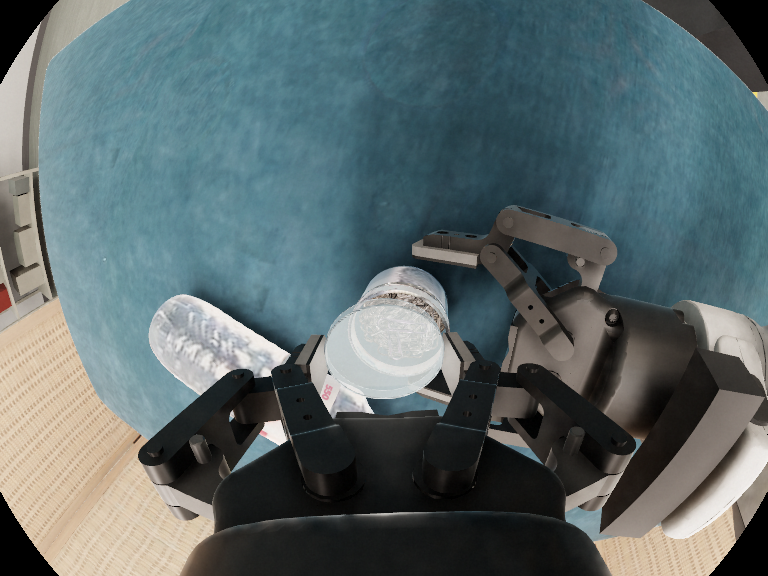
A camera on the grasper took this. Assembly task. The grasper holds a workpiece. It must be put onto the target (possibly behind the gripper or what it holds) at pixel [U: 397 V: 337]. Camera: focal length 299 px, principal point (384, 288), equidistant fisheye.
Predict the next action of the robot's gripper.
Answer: Tilt the workpiece's tail end 11.0° left, pivoting on its leading end. Move the workpiece 5 mm right and 2 mm towards the camera. Then guide it straight on.
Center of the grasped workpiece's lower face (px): (384, 349)
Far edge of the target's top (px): (386, 375)
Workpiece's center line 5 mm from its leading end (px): (384, 355)
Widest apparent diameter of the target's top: 103 px
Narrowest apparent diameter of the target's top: 86 px
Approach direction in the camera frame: [0.17, -0.39, 0.91]
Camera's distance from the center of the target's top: 16.7 cm
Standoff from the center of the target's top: 12 mm
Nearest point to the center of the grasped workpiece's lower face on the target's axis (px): (394, 349)
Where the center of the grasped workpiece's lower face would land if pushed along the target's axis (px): (387, 337)
